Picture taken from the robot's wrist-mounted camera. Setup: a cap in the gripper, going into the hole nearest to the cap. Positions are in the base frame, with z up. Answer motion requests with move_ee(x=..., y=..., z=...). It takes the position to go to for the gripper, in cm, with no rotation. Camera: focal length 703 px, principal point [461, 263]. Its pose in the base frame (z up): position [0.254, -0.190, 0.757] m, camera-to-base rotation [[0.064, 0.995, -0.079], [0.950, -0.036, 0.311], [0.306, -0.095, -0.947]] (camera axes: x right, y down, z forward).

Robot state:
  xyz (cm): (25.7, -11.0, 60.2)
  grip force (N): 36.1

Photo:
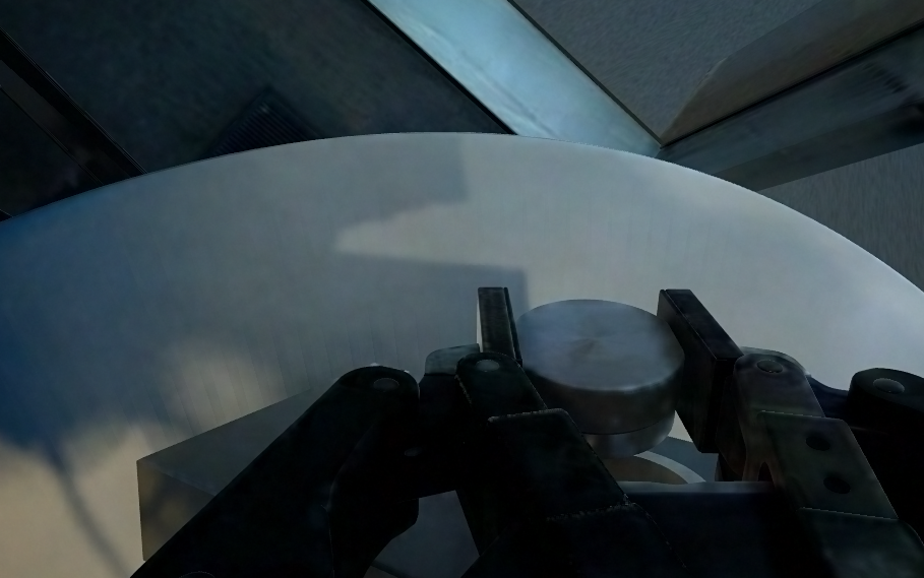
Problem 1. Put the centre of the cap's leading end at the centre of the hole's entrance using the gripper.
move_ee(x=27.8, y=-10.3, z=59.6)
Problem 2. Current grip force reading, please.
36.1 N
